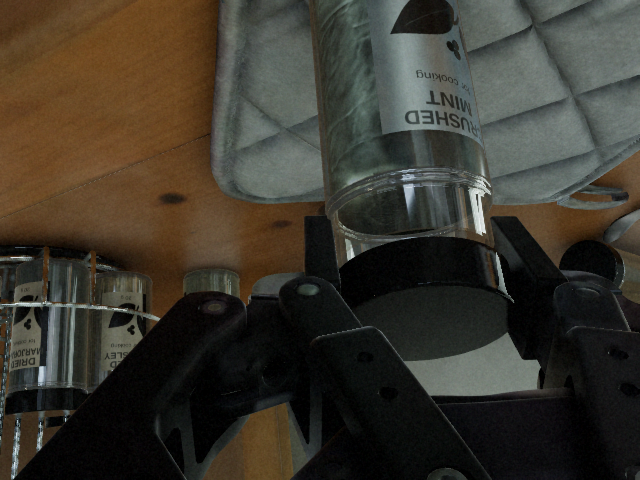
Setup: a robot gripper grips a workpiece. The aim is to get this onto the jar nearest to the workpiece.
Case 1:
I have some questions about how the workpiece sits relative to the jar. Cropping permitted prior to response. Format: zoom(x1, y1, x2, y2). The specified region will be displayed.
zoom(270, 120, 570, 420)
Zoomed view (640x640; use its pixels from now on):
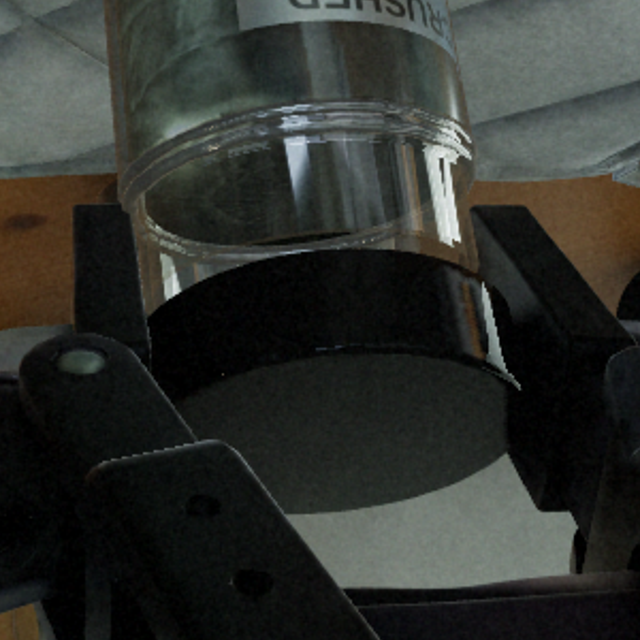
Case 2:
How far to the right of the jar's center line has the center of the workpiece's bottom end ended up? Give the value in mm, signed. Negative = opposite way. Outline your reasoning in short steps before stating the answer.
Leading end at (317, 348), jar at (308, 289)
Gap along the axis ≈ 7.2 mm
Pushed straight on, it lands at (309, 291)
Its miss has a component of 1.2 px to the right
Scale that way ≈ 8.37 px/mm
Offset = 1.2 / 8.37 = 0.1 mm
So: 0.1
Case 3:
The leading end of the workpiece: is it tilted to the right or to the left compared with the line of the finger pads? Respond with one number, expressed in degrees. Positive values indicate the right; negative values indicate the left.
-1
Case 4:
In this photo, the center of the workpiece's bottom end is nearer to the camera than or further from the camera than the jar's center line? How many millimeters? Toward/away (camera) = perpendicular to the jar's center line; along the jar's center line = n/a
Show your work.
Leading end at (317, 348), jar at (308, 289)
Gap along the axis ≈ 7.2 mm
Pushed straight on, it lands at (309, 291)
Its miss has a component of 1.9 px further from the camera
Scale that way ≈ 2.5 px/mm
Offset = 1.9 / 2.5 = 0.8 mm
So: Further, 0.8 mm
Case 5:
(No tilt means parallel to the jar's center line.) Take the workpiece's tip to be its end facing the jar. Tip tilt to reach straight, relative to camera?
13° toward the camera.
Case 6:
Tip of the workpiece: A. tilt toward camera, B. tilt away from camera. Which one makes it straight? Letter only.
A
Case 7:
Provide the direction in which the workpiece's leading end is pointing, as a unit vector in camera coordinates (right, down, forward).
[-0.04, -0.84, 0.54]
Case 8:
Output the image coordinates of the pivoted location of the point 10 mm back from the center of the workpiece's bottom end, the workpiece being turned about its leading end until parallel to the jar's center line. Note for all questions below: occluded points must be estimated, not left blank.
(328, 431)
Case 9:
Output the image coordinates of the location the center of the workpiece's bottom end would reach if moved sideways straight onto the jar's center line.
(315, 347)
